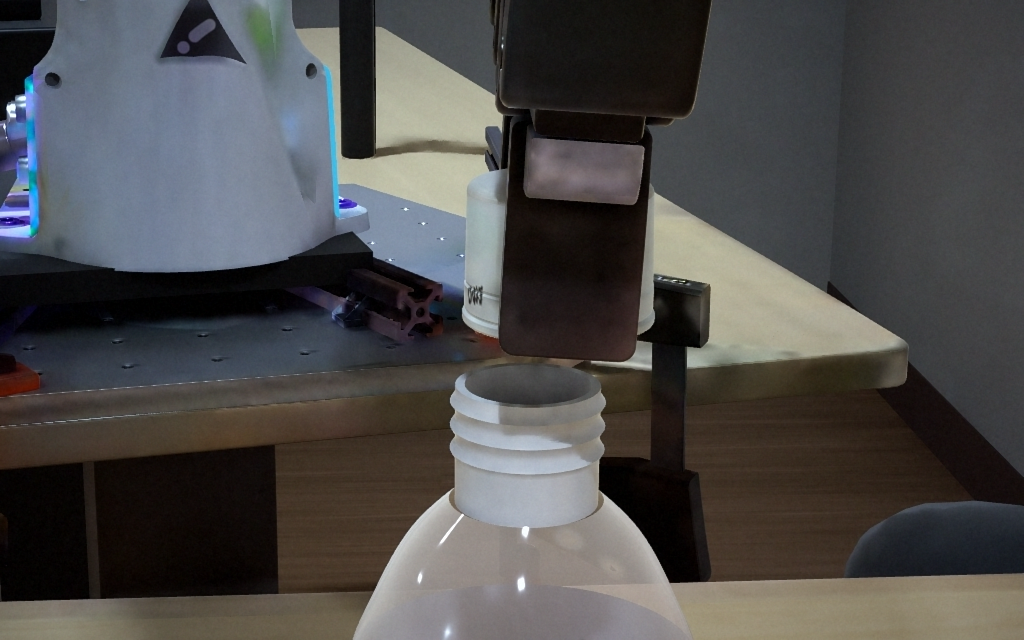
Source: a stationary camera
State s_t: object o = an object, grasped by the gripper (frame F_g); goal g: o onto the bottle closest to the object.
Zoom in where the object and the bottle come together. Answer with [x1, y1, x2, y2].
[380, 180, 720, 520]
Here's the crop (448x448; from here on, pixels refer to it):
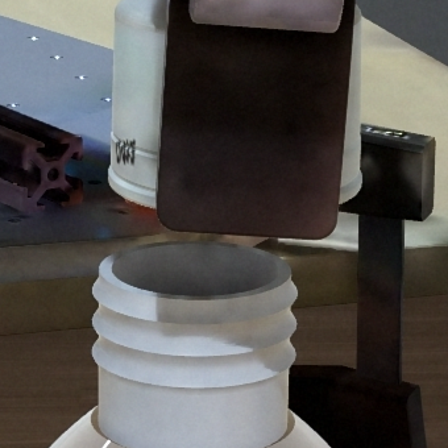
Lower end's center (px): [234, 183]
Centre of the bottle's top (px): [195, 269]
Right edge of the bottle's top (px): [292, 271]
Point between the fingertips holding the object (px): [236, 191]
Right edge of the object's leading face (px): [361, 185]
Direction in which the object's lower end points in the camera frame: [-0.01, 0.96, 0.27]
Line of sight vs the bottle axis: 72°
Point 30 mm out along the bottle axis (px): [199, 44]
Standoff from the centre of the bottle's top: 12.9 mm
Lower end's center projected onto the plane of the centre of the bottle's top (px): [232, 279]

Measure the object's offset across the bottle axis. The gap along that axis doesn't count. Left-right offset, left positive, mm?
-4.9 mm

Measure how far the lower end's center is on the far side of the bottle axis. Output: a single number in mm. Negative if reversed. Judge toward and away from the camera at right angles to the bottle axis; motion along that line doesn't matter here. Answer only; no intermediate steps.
-3.9

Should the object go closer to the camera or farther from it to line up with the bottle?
Farther
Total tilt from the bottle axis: 0°
